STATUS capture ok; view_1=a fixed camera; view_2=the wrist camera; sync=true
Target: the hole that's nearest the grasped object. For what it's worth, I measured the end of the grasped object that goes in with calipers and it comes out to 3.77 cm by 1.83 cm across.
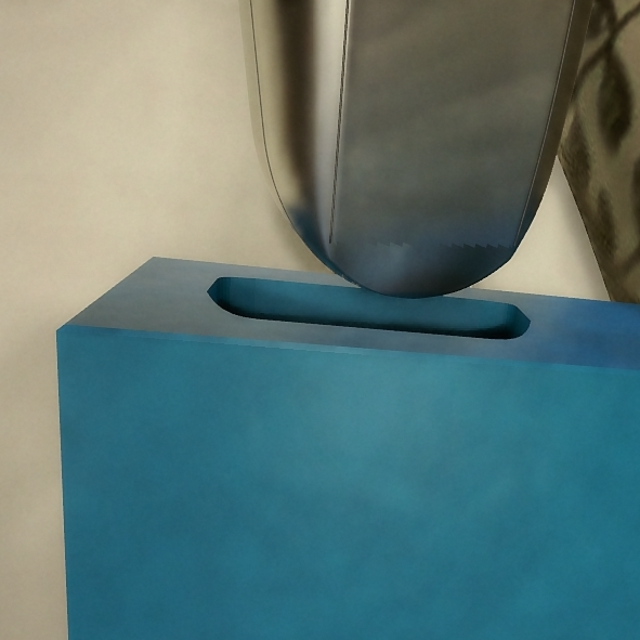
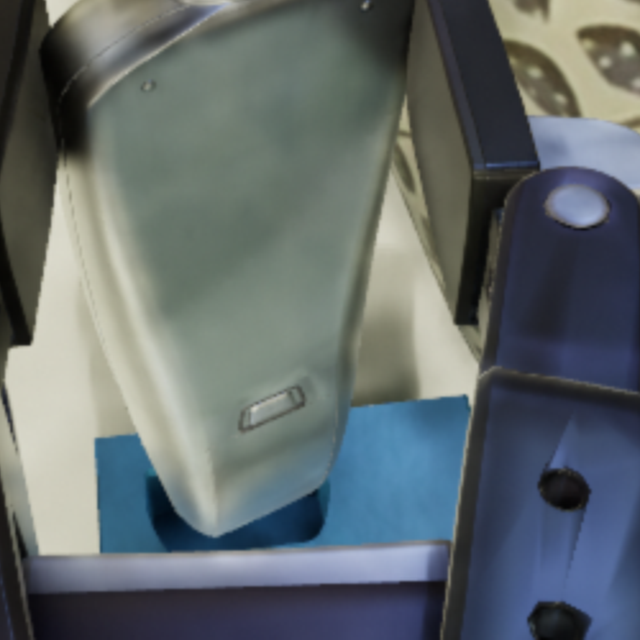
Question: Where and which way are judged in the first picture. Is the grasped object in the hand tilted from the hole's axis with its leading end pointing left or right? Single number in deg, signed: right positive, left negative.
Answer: 0.4

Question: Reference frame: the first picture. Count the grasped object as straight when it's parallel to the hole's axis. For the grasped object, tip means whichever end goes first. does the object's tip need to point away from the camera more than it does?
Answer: no

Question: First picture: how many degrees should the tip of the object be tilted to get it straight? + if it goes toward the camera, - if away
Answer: +5.6°

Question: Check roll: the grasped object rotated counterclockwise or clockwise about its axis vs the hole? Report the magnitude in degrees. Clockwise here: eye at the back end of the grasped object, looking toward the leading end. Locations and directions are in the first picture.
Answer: Counterclockwise, 17.4°

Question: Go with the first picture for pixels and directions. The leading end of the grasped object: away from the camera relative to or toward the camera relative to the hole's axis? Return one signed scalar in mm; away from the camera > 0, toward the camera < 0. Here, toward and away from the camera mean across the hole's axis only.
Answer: -1

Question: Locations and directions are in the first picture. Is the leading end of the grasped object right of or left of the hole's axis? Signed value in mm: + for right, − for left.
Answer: 3

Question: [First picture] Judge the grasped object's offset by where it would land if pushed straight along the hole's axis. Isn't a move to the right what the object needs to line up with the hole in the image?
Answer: No
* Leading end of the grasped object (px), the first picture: x=401, y=288
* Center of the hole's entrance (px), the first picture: x=375, y=307
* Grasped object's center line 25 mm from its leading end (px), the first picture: x=421, y=79
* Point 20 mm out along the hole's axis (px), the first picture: x=390, y=146
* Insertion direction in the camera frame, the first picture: [-0.13, 0.94, 0.31]
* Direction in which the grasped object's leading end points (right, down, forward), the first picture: [-0.13, 0.91, 0.40]
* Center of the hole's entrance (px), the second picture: x=238, y=500
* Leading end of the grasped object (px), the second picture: x=252, y=497
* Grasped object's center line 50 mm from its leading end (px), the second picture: x=250, y=407
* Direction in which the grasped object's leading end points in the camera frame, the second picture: [0.04, 0.59, 0.81]
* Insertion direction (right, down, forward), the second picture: [0.04, 0.67, 0.74]
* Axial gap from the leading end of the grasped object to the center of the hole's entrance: 3 mm
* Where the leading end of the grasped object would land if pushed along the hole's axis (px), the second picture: x=252, y=502
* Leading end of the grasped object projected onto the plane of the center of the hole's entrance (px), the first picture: x=399, y=310

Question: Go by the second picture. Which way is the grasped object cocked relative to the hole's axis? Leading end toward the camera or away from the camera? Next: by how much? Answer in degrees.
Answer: Away, 5.6°

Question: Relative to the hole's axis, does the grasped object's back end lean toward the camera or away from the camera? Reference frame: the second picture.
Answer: Toward

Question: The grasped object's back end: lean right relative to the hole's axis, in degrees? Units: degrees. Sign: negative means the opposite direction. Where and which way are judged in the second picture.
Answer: -0.2

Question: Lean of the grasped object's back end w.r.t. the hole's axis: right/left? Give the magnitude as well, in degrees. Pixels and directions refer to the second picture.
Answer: Left, 0.2°
